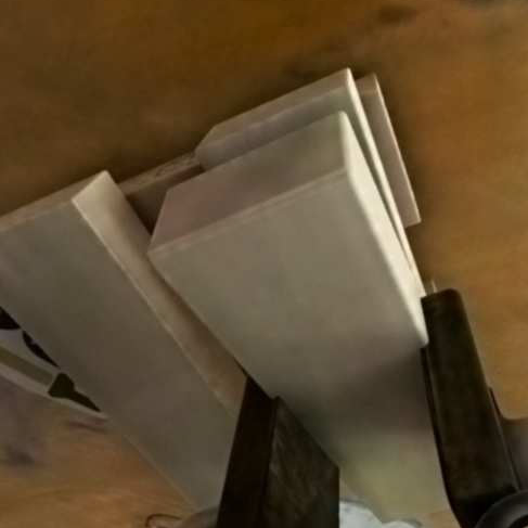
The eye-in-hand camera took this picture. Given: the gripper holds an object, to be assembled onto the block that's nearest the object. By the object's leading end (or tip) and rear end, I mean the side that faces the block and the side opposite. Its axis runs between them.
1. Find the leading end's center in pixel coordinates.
(365, 346)
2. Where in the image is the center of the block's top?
(361, 326)
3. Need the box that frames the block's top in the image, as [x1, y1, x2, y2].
[189, 80, 473, 469]
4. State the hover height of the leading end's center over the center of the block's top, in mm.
7.2
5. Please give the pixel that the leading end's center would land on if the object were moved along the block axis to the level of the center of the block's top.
(364, 323)
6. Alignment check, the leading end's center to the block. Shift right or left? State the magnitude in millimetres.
0.6 mm left
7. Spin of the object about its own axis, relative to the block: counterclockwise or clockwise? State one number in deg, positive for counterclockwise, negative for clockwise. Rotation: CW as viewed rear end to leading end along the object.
2
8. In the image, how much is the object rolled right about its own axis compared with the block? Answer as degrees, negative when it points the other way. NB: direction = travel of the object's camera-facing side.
-2
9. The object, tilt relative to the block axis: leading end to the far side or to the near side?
Near side
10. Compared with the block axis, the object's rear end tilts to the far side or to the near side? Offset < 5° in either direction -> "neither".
Far side
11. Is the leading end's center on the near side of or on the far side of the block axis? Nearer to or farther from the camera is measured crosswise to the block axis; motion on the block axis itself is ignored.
Near side
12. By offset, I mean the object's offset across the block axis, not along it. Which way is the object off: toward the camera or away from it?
Toward the camera, 0.6 mm.
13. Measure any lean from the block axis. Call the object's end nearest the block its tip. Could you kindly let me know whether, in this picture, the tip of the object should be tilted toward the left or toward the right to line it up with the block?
The tip should be tilted toward the right.
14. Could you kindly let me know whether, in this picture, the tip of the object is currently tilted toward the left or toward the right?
The tip is tilted toward the left.
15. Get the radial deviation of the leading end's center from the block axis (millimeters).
0.8
